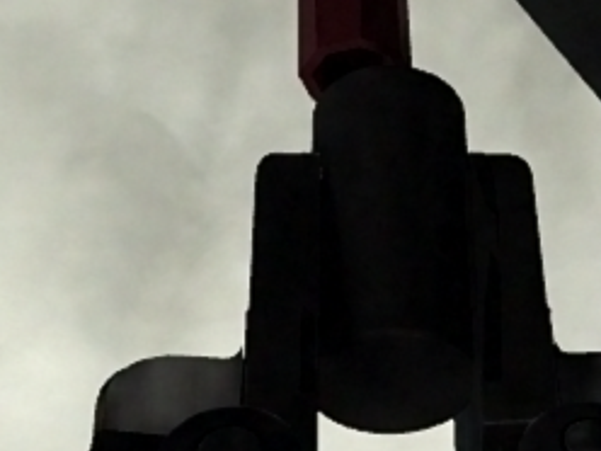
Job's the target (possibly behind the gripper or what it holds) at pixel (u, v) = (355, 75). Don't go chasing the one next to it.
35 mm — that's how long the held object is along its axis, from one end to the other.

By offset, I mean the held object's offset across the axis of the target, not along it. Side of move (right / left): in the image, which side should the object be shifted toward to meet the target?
Left
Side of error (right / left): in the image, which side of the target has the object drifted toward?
Right
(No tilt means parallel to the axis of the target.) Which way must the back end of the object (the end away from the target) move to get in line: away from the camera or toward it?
Away from the camera
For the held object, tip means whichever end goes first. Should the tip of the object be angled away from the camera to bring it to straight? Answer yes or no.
no
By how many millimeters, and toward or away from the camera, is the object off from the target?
2.1 mm away from the camera.
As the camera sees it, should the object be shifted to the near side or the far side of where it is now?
the near side
